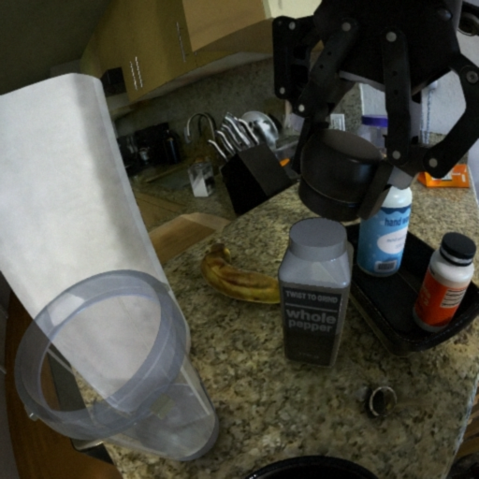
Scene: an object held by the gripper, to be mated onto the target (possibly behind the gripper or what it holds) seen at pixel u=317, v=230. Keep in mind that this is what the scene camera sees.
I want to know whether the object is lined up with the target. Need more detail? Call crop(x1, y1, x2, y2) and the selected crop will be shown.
crop(230, 90, 390, 250)
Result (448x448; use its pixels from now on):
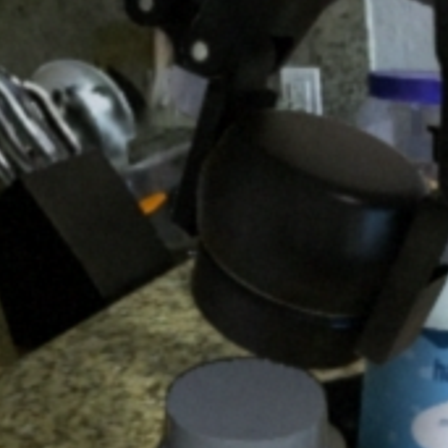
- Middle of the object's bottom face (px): [283, 304]
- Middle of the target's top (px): [245, 394]
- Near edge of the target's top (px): [242, 442]
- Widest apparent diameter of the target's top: 162 px
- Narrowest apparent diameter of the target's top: 85 px
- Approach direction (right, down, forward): [0.17, 0.84, 0.51]
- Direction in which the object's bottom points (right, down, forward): [-0.04, 0.67, 0.74]
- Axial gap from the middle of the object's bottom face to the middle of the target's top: 22.5 mm
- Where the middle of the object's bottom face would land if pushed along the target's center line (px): [283, 385]
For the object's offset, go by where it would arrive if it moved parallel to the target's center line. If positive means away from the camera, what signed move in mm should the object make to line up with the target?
-4.5 mm
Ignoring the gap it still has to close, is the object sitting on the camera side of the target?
No
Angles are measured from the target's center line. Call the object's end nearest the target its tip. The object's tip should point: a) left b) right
b
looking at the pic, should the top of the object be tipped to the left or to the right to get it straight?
left
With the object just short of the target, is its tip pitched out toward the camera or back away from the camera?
Back away from the camera
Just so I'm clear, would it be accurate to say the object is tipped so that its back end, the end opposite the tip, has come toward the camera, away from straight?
Yes
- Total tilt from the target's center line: 20 degrees
